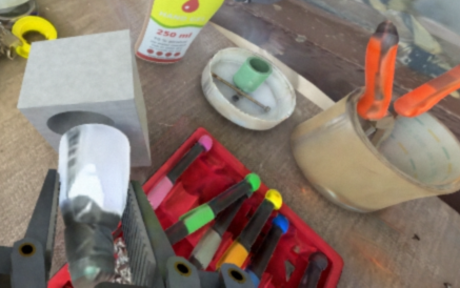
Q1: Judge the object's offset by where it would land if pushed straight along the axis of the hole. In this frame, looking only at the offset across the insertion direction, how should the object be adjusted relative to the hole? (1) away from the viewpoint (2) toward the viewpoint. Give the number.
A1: 2

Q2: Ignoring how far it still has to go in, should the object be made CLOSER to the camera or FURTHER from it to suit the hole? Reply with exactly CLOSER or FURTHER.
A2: CLOSER

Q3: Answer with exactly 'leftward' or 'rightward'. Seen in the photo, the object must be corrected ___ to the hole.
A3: leftward

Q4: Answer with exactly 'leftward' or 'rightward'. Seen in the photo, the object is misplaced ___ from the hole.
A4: rightward

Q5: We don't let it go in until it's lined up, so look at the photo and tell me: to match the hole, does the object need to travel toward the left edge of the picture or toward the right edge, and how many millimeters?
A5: Toward the left edge, 9.3 mm

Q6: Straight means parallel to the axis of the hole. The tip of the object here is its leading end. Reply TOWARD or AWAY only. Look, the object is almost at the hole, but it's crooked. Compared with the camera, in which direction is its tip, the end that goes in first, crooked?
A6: AWAY

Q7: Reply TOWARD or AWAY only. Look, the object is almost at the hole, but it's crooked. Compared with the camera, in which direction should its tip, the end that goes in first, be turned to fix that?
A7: TOWARD
